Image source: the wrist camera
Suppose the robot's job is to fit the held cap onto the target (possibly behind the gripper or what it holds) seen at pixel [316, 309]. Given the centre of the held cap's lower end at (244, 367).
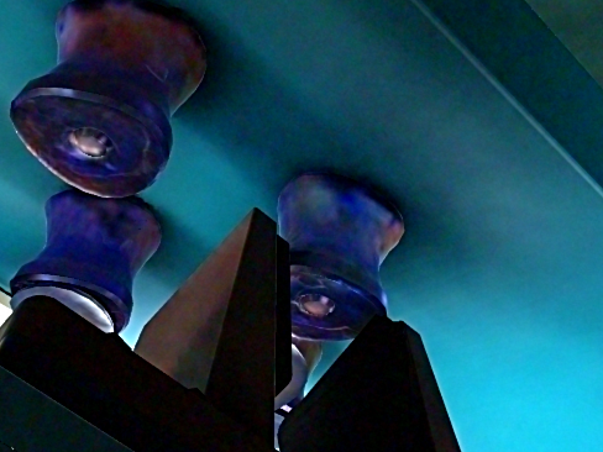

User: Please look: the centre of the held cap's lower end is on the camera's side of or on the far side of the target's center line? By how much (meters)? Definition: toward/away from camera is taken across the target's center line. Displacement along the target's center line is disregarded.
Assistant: 0.000 m
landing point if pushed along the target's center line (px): (263, 296)
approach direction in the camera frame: [0.18, -0.78, 0.60]
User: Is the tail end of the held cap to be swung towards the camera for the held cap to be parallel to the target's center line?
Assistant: no
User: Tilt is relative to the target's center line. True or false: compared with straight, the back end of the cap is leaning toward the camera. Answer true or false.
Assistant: true
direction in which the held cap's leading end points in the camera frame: [0.12, -0.55, 0.83]
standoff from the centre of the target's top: 0.014 m
